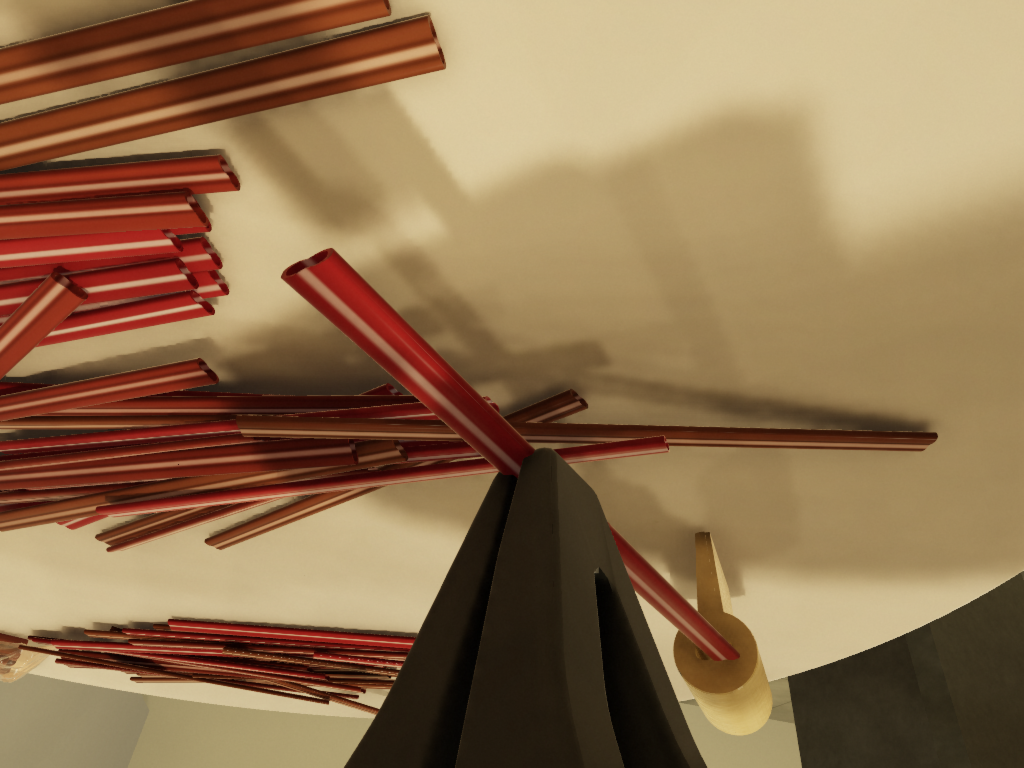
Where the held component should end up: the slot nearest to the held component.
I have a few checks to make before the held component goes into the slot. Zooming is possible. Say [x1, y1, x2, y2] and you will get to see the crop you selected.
[660, 560, 800, 700]
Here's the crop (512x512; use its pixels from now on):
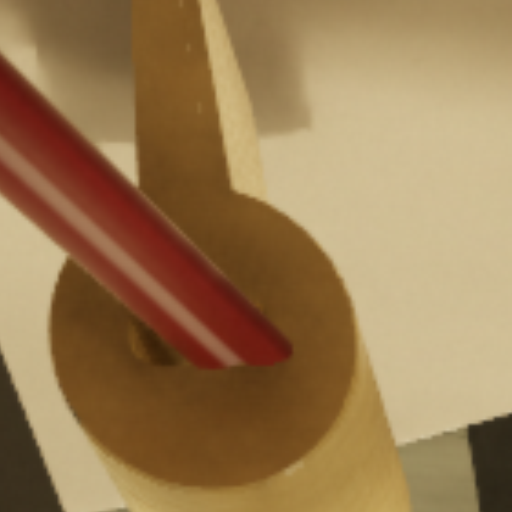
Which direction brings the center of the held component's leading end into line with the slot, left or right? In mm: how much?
Left, 1.7 mm
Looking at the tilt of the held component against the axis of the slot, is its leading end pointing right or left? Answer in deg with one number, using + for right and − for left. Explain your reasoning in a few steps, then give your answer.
Leading end at (239, 351)
30 mm back along its center line: (69, 191)
If it were straight, that would be at (159, 157)
The difference has a component of 96.5 px left
At about 20.19 px/mm, that's 96.5 / 20.19 = 4.8 mm
Its back end leans asin(4.8 / 30) = 9° that way, so its leading end points right
So: 9
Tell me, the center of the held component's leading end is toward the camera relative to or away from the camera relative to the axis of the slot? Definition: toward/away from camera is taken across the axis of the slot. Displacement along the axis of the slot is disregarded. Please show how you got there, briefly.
Leading end at (239, 351), slot at (199, 331)
Gap along the axis ≈ 4.3 mm
Pushed straight in, it lands at (249, 374)
Its miss has a component of 58.4 px toward the camera
Scale that way ≈ 17.58 px/mm
Offset = 58.4 / 17.58 = 3.3 mm
So: Toward
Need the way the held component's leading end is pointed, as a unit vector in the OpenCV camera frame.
[0.50, 0.54, 0.68]
